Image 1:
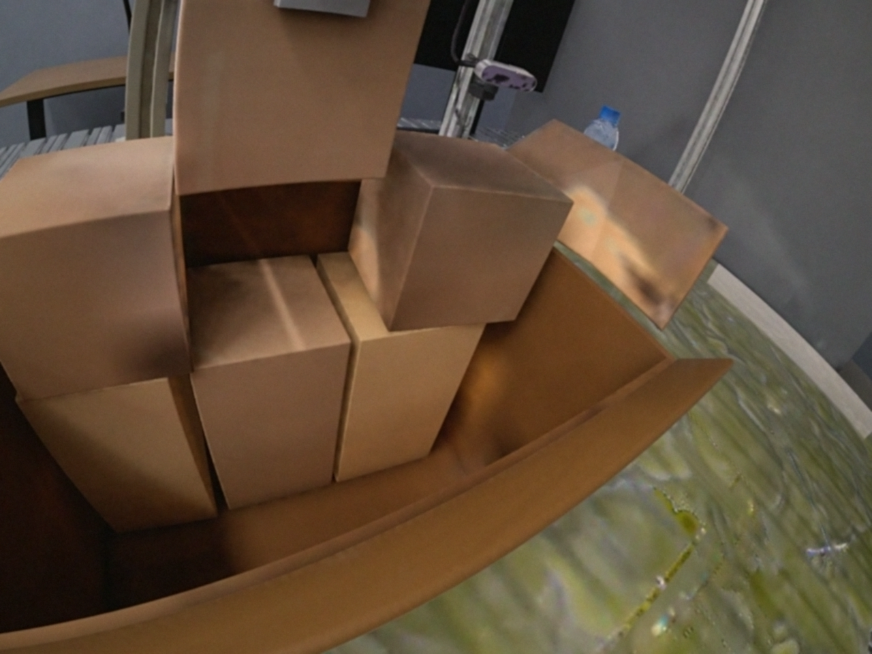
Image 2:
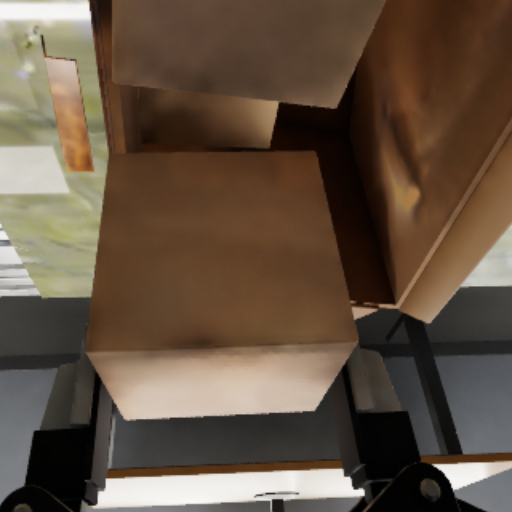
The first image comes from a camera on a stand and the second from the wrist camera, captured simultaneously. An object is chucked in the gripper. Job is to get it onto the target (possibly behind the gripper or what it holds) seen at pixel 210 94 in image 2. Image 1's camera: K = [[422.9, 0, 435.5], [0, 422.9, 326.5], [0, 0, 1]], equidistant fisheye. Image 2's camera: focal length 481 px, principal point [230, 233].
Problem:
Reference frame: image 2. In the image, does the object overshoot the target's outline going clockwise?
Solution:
No.
